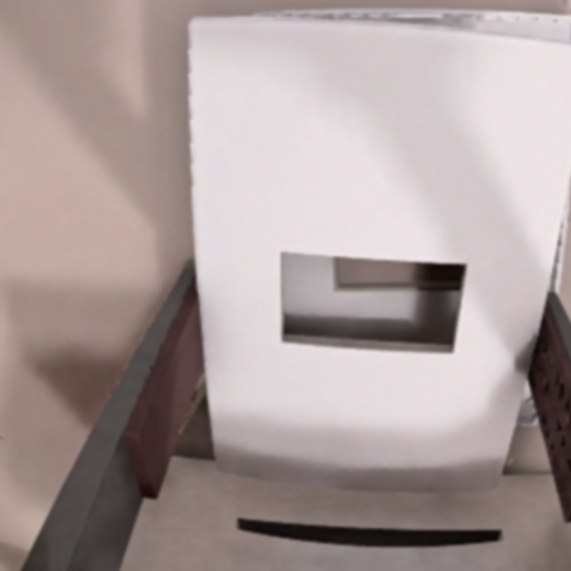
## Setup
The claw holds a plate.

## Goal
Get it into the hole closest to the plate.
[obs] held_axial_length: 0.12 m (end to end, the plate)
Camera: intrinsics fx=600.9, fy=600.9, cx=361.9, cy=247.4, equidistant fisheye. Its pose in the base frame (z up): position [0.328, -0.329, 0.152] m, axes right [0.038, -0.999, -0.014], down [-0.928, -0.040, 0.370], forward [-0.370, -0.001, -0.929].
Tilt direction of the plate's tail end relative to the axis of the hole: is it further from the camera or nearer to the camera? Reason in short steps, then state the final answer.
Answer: Leading end at (356, 484)
50 mm back along its center line: (368, 336)
If it were straight, that would be at (364, 331)
The difference has a component of 5.0 px nearer to the camera
At about 2.13 px/mm, that's 5.0 / 2.13 = 2.3 mm
Its tail end leans asin(2.3 / 50) = 3° that way, so its leading end points further from the camera
Final answer: Nearer
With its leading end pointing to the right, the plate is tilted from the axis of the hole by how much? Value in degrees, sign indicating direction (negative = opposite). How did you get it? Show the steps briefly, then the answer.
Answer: Leading end at (356, 484)
50 mm back along its center line: (368, 336)
If it were straight, that would be at (364, 331)
The difference has a component of 4.6 px to the right
At about 4.28 px/mm, that's 4.6 / 4.28 = 1.1 mm
Its tail end leans asin(1.1 / 50) = 1° that way, so its leading end points to the left
Final answer: -1
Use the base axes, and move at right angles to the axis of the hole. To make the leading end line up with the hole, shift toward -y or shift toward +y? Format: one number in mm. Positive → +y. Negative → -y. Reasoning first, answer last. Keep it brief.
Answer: Move to the right ≈ 4.6 mm, along [0.00, -1.00, 0.03]
Move further from the camera ≈ -2.1 mm, along [0.00, -0.03, -1.00]
y: 4.6 × -1.0 + -2.1 × -0.03 = -4.5 mm
Final answer: -4.5
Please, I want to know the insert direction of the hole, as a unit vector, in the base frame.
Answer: [-1.00, 0.00, 0.00]
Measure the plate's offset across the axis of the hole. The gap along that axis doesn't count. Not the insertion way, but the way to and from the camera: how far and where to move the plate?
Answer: 2.1 mm closer to the camera
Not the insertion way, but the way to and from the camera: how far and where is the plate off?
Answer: 2.1 mm too far from the camera
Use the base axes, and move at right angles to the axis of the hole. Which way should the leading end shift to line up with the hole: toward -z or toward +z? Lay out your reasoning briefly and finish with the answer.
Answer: Move to the right ≈ 4.6 mm, along [0.00, -1.00, 0.03]
Move further from the camera ≈ -2.1 mm, along [0.00, -0.03, -1.00]
z: 4.6 × 0.03 + -2.1 × -1.0 = 2.2 mm
Final answer: +z
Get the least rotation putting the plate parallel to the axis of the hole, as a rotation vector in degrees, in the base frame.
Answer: [0, 3, 1]
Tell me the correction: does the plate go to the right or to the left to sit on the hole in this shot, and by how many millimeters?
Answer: To the right, 4.6 millimeters
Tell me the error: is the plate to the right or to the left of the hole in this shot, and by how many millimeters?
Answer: To the left, 4.6 millimeters
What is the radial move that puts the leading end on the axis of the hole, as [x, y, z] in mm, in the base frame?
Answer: [0.0, -4.5, 2.2]
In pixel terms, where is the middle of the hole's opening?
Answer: (369, 537)
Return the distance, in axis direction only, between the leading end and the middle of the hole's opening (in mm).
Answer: 20.5 mm
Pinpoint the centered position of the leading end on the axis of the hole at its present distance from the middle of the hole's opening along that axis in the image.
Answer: (373, 490)
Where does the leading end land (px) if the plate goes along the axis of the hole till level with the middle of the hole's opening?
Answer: (354, 531)
